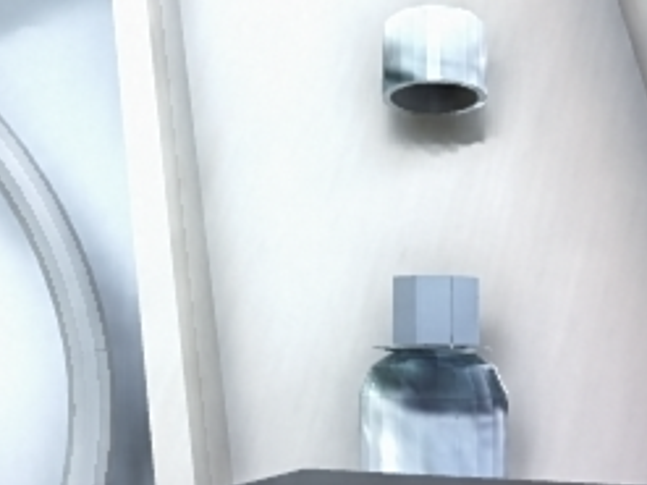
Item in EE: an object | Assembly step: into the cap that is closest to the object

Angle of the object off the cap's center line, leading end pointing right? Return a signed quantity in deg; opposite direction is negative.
0
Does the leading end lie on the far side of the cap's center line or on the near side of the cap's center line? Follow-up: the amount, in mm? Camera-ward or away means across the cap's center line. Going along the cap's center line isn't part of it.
9 mm to the near side
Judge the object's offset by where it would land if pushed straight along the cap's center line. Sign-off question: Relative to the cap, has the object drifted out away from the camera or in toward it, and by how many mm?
In toward the camera, 9 mm
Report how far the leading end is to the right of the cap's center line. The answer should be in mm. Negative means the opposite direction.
0
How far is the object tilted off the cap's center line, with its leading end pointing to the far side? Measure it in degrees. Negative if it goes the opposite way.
-8
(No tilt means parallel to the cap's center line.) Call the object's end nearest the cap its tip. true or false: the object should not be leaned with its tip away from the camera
false
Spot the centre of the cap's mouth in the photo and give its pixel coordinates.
(434, 98)
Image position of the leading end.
(436, 277)
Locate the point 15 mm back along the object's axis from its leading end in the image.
(436, 381)
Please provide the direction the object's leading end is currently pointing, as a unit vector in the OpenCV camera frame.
[0.01, -0.97, 0.22]
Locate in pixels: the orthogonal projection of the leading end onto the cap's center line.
(435, 288)
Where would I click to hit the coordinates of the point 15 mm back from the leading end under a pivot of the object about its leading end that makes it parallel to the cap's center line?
(436, 381)
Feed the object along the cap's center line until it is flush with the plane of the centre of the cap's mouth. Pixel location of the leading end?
(435, 78)
